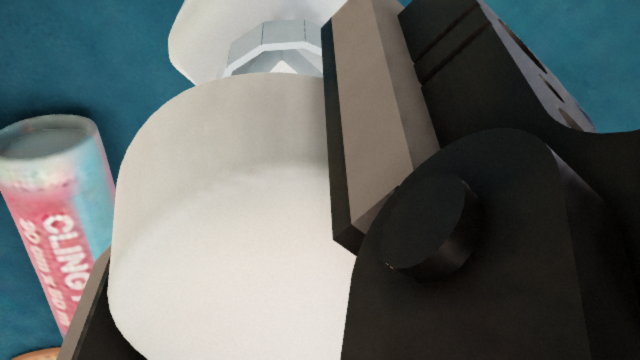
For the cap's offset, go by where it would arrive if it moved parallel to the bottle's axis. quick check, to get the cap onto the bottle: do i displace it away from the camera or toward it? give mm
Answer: away from the camera, 21.8 mm

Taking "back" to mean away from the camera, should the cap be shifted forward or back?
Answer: back

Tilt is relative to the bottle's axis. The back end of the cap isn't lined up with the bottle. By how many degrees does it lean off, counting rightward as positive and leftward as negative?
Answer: +7°

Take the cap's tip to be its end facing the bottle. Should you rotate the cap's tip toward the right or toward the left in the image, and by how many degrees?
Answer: Toward the right, 7°

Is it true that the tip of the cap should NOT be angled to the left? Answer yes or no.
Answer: yes

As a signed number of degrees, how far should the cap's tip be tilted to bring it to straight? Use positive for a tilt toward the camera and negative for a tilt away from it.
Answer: -7°

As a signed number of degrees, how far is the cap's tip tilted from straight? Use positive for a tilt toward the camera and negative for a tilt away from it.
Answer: +7°

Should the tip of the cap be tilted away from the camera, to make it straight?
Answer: Yes

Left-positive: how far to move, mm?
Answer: -2.0 mm
